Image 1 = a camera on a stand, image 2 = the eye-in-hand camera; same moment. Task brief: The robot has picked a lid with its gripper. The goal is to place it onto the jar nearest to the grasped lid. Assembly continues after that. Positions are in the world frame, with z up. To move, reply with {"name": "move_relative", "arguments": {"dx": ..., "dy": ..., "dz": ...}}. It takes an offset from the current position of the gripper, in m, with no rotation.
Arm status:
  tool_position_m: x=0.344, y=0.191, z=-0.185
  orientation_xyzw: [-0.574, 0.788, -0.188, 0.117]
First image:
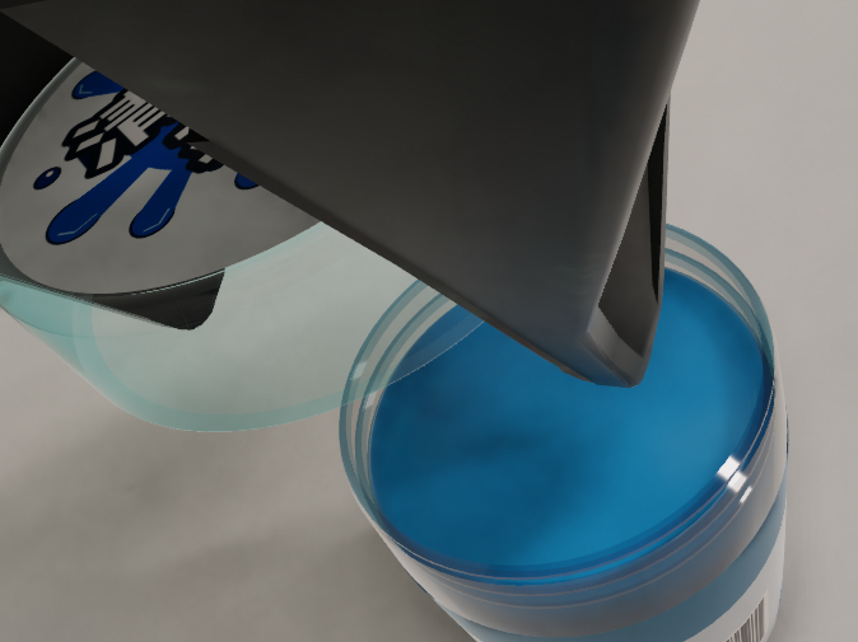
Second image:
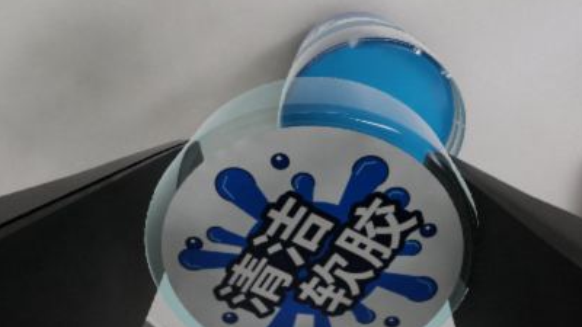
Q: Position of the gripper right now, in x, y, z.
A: x=0.344, y=0.191, z=-0.185
